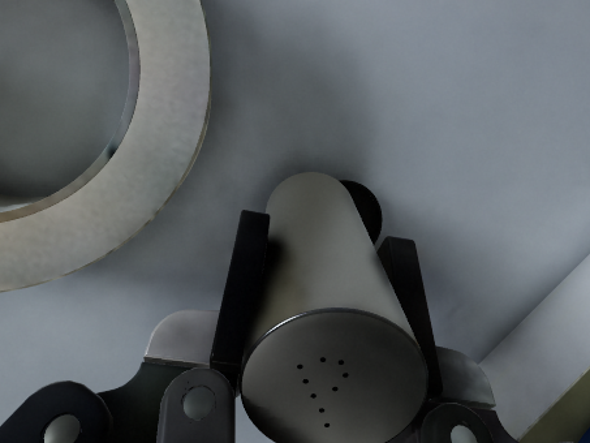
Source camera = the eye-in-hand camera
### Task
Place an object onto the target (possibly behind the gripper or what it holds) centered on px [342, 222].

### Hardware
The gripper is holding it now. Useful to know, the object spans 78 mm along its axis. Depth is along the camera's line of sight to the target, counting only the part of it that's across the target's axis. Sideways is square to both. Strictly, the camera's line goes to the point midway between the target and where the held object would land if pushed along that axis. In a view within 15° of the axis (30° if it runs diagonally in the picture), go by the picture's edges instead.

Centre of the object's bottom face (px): (310, 214)
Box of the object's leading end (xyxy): [266, 172, 354, 254]
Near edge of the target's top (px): (307, 200)
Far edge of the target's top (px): (376, 243)
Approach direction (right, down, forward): [-0.20, -0.13, 0.97]
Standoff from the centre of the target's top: 8.4 mm
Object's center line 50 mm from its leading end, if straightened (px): (364, 252)
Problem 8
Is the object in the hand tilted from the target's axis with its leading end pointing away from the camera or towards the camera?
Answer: Away
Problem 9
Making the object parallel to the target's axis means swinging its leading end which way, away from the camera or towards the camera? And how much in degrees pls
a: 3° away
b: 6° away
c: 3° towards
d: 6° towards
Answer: c
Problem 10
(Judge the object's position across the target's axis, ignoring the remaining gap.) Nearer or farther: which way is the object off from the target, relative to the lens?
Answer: Nearer
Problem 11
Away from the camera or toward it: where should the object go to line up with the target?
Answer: Away from it
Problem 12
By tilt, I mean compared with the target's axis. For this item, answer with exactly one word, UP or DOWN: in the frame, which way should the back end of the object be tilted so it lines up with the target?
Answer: UP
